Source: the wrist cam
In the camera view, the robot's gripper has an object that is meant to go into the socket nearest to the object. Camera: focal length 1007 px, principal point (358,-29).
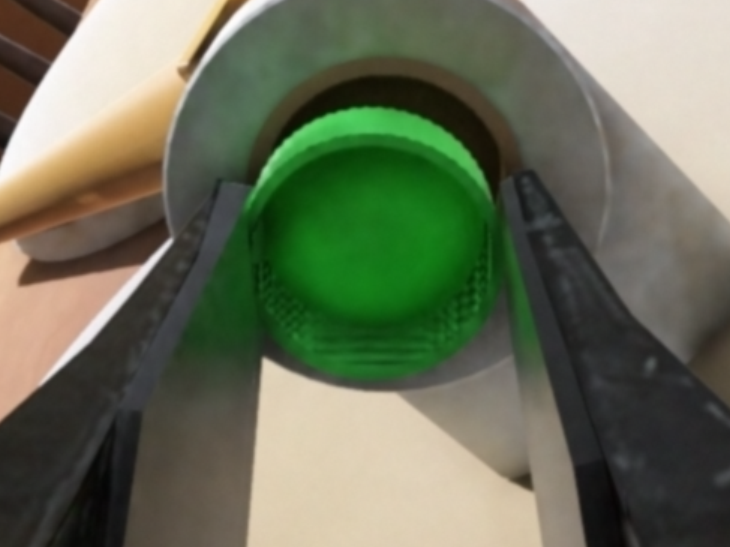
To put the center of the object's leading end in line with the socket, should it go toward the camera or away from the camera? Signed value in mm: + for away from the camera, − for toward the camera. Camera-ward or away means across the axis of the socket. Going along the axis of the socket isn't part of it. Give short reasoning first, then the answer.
Leading end at (372,218), socket at (385,191)
Gap along the axis ≈ 3.3 mm
Pushed straight in, it lands at (372,208)
Its miss has a component of 16.7 px away from the camera
Scale that way ≈ 6.81 px/mm
Offset = 16.7 / 6.81 = 2.5 mm
Final answer: -2.5
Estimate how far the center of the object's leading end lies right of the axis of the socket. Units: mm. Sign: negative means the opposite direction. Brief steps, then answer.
Leading end at (372,218), socket at (385,191)
Gap along the axis ≈ 3.3 mm
Pushed straight in, it lands at (372,208)
Its miss has a component of 12.5 px left
Scale that way ≈ 7.22 px/mm
Offset = 12.5 / 7.22 = 1.7 mm
Final answer: -1.7
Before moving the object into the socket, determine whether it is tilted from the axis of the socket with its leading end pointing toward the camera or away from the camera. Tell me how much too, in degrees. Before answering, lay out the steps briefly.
If it were straight, the object would be seen about 24° from end-on
It's seen about 25° from end-on
Its rear end leans 25 - 24 = 1° away from the camera, so its leading end points toward the camera
Final answer: 1° toward
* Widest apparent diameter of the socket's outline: 243 px
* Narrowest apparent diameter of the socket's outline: 228 px
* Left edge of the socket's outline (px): (264,189)
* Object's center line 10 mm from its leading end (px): (371,252)
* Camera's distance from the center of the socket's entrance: 14.3 cm
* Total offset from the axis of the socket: 3.0 mm
